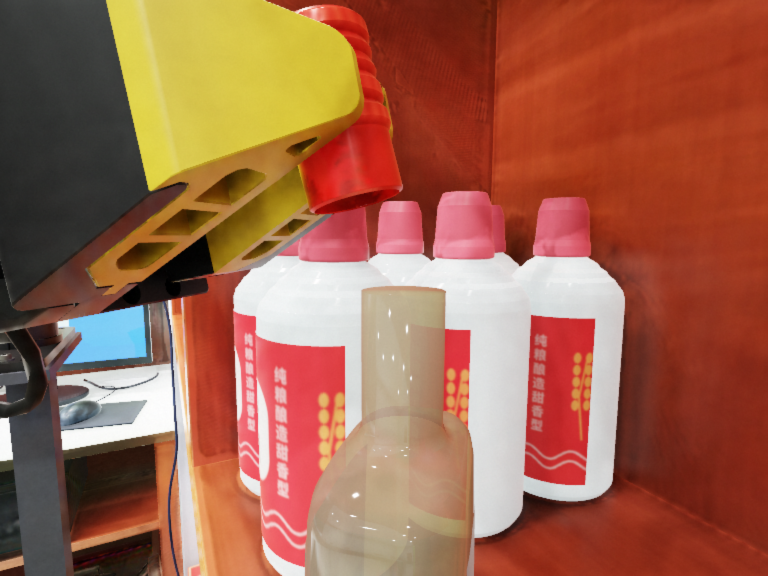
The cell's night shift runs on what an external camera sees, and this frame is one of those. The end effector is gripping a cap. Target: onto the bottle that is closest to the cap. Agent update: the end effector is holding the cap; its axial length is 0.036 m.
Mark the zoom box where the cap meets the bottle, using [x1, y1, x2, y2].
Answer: [210, 70, 470, 330]
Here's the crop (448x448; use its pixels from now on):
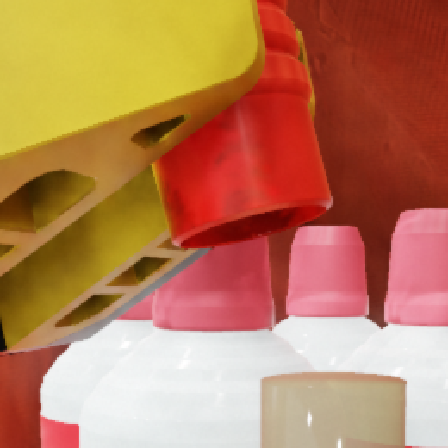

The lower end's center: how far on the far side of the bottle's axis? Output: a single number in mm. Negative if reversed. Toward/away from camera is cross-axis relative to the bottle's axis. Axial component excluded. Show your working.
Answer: Lower end at (253, 228), bottle at (333, 380)
Gap along the axis ≈ 19.0 mm
Pushed straight on, it lands at (254, 377)
Its miss has a component of 2.0 px away from the camera
Scale that way ≈ 0.97 px/mm
Offset = 2.0 / 0.97 = 2.1 mm
Answer: 2.1

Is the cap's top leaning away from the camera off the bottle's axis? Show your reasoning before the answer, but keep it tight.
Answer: If it were straight, the cap would be seen about 94° from end-on
It's seen about 99° from end-on
Its top leans 99 - 94 = 5° away from the camera, so its lower end points toward the camera
Answer: Yes

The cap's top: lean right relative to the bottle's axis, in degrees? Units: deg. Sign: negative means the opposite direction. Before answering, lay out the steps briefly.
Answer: Lower end at (253, 228)
10 mm back along its center line: (233, 150)
If it were straight, that would be at (253, 146)
The difference has a component of 20.0 px left
At about 8.0 px/mm, that's 20.0 / 8.0 = 2.5 mm
Its top leans asin(2.5 / 10) = 14° that way, so its lower end points right
Answer: -14
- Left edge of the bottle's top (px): (259, 379)
